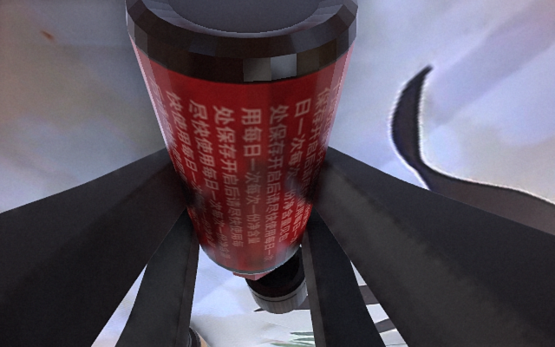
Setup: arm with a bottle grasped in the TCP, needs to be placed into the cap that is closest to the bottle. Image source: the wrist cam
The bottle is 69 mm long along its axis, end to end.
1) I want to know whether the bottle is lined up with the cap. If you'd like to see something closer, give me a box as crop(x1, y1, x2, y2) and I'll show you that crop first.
crop(100, 47, 400, 347)
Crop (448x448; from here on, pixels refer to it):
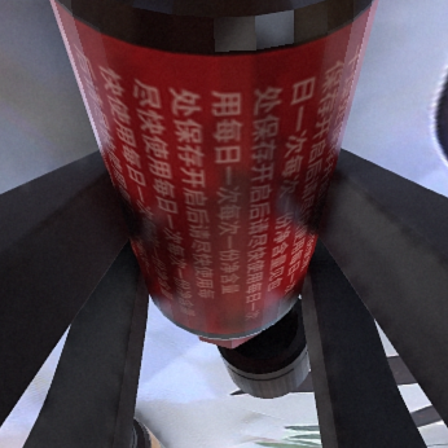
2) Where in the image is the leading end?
(227, 307)
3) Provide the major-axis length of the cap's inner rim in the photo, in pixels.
75 px
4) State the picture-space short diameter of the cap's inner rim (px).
68 px
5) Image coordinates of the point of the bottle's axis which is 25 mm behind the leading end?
(225, 235)
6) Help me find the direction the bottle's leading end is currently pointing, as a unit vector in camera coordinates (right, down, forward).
[-0.05, 0.60, 0.80]
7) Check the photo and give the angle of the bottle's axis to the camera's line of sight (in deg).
23°
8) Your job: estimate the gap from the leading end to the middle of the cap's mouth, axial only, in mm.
11.2 mm
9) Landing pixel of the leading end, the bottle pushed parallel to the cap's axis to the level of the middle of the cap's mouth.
(236, 334)
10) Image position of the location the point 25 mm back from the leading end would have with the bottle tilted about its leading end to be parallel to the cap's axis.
(199, 223)
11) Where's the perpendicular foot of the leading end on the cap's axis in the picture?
(254, 294)
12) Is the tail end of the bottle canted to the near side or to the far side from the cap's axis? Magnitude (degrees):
near side, 7°
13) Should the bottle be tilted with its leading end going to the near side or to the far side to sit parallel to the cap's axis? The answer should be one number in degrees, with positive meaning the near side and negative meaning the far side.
7
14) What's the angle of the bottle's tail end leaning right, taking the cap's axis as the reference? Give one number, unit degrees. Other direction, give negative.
7
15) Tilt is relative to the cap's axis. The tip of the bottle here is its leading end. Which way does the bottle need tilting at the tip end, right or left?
Right
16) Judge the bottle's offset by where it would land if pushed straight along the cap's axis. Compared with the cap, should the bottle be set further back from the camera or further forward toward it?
Further back
